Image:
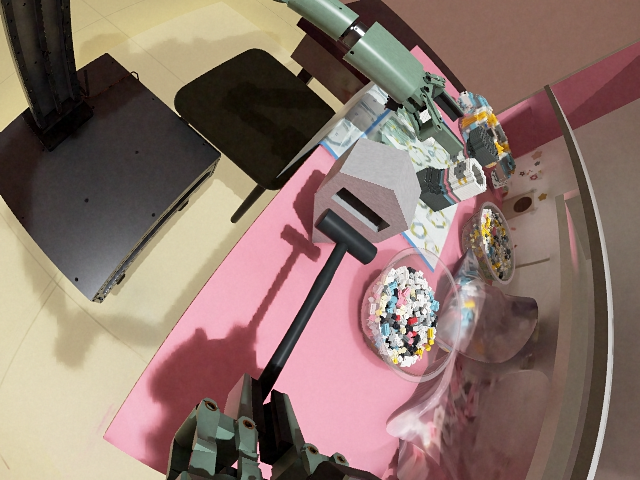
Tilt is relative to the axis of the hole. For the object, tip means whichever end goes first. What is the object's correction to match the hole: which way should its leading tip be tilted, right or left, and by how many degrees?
Left, 2.4 degrees

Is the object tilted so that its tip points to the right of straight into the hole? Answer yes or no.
yes

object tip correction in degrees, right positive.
-2.4

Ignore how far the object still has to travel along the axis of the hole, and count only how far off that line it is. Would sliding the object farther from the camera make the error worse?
No

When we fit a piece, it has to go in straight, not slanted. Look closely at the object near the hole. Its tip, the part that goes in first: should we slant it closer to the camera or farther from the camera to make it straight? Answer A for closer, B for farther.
B

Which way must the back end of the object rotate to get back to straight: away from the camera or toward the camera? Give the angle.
Toward the camera, 3.7°

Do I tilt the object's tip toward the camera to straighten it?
No.
